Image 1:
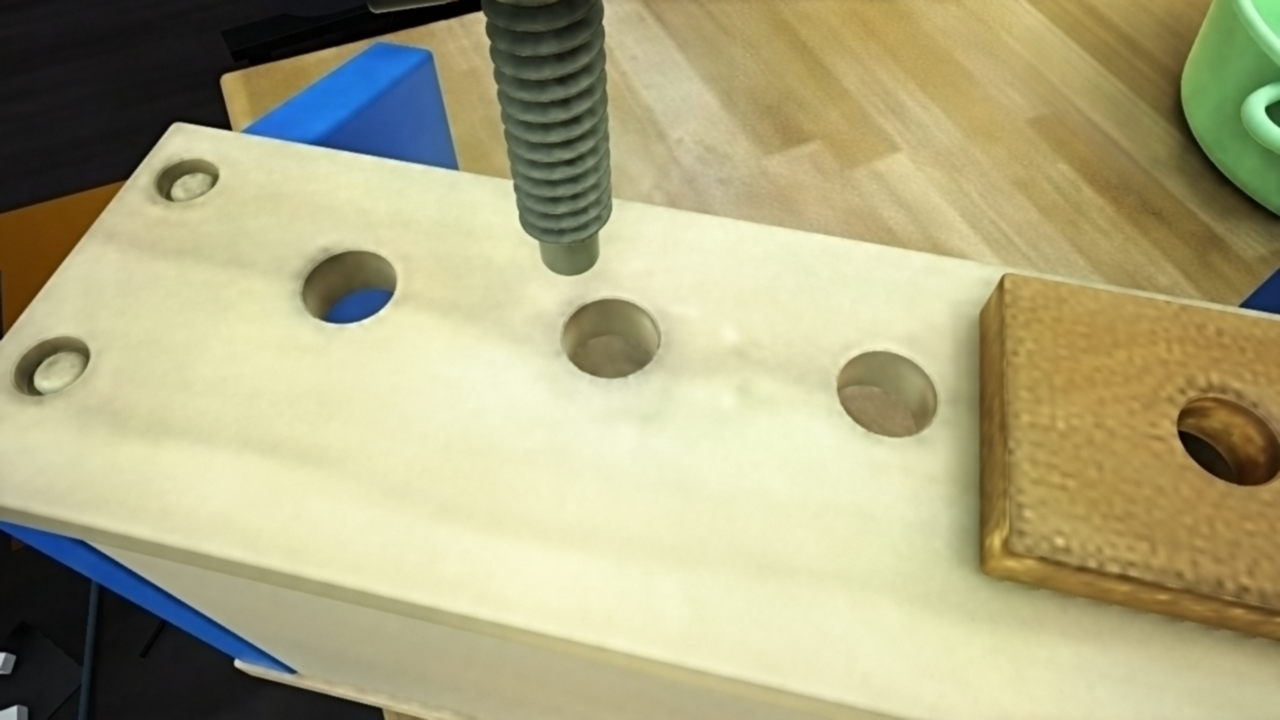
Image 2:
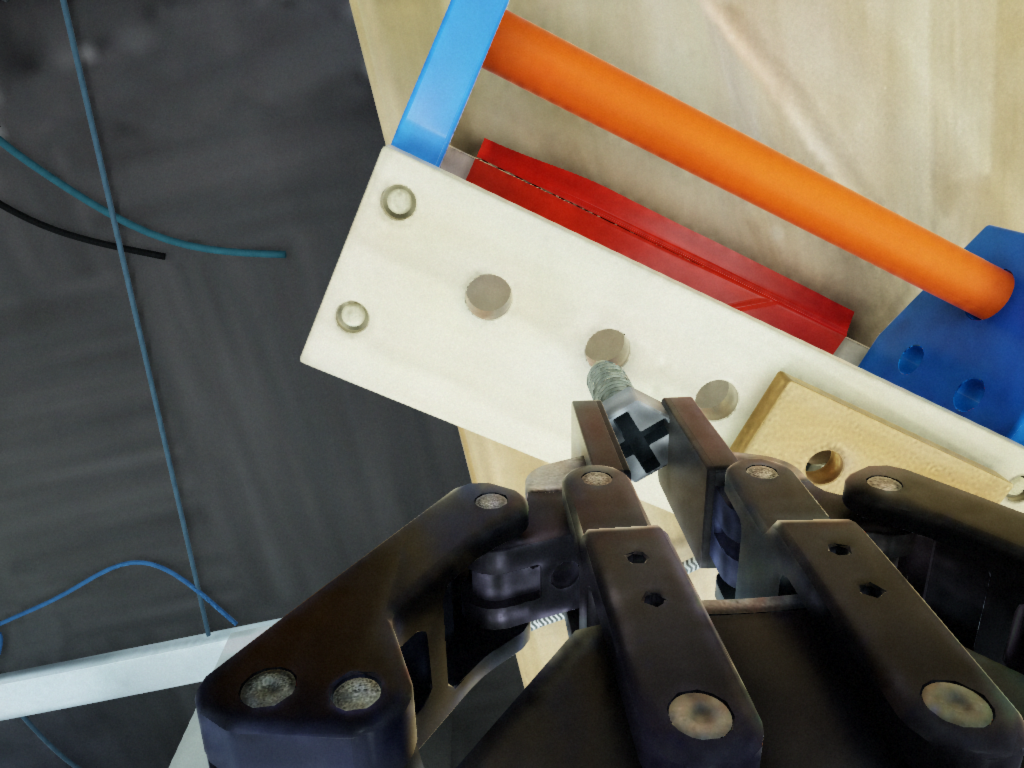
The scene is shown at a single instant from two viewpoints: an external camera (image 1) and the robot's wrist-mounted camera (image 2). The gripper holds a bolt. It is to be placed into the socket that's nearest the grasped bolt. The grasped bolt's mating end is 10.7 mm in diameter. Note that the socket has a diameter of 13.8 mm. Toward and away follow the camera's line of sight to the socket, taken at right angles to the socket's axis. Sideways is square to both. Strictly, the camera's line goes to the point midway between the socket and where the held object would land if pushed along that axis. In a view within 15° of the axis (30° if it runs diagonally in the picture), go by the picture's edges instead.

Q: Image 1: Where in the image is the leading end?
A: [570, 255]
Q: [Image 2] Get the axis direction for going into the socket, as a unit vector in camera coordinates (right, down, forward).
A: [-0.04, -0.36, 0.93]
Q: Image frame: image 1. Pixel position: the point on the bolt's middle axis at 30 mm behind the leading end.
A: [546, 40]
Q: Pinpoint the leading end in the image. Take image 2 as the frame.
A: [602, 371]
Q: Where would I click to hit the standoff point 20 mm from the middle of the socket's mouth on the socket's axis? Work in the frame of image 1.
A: [607, 245]
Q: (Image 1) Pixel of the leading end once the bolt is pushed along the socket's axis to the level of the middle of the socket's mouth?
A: [578, 340]
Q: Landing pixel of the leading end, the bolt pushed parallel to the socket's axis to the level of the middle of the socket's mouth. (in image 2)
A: [592, 350]
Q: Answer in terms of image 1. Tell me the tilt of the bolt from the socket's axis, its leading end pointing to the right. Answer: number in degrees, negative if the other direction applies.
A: 0.9
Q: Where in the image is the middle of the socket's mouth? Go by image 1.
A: [610, 335]
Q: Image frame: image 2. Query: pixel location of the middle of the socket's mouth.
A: [607, 350]
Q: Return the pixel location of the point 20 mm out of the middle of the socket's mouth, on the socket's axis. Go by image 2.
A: [619, 373]
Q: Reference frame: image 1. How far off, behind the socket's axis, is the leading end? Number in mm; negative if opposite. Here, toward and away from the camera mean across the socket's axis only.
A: -0.5
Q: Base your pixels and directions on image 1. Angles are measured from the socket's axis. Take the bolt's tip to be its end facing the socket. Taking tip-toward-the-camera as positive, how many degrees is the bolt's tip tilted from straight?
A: 2.3 degrees
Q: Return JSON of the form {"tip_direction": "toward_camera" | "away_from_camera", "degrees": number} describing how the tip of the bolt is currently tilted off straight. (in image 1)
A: {"tip_direction": "toward_camera", "degrees": 2.3}
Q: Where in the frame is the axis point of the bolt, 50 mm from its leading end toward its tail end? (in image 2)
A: [636, 440]
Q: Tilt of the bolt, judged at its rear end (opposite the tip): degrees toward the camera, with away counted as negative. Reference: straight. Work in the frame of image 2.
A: 2.4°
